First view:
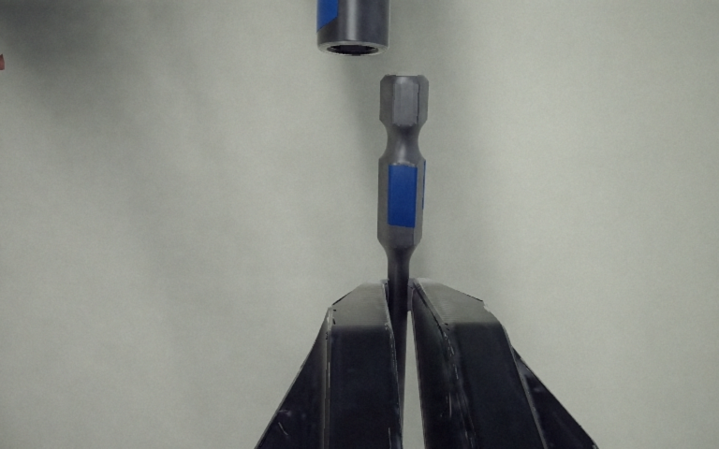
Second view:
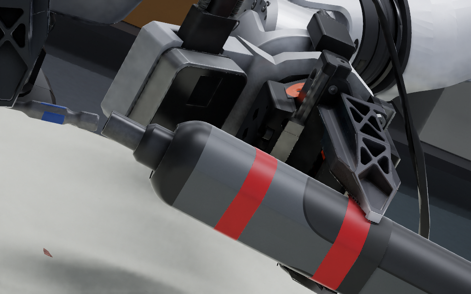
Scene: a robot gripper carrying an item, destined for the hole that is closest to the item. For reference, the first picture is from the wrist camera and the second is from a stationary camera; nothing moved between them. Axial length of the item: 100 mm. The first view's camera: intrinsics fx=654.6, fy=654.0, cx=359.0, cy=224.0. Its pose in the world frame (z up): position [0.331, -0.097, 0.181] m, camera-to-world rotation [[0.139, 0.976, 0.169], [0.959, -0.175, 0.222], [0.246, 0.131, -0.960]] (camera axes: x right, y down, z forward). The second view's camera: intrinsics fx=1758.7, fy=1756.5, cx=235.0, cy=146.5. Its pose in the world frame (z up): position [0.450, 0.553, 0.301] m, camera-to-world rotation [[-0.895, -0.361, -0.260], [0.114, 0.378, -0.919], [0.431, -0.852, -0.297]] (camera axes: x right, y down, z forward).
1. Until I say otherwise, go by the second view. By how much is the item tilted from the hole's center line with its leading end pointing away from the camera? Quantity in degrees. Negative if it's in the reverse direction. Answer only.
0

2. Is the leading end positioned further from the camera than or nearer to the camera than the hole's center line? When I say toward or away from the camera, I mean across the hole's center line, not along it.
nearer

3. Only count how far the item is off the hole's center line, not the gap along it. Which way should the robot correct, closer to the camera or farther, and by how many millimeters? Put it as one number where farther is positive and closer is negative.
+7.4 mm

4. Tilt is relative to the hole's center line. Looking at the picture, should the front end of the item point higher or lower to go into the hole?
lower

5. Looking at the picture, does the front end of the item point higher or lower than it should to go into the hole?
higher
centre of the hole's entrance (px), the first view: [352, 49]
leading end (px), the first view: [404, 73]
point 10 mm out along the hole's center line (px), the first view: [351, 121]
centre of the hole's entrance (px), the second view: [106, 121]
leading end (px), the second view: [98, 123]
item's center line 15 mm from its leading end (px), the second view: [59, 114]
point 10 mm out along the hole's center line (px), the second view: [83, 109]
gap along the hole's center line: 0.0029 m
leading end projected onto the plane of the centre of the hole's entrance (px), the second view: [105, 126]
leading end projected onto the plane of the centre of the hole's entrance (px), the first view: [405, 53]
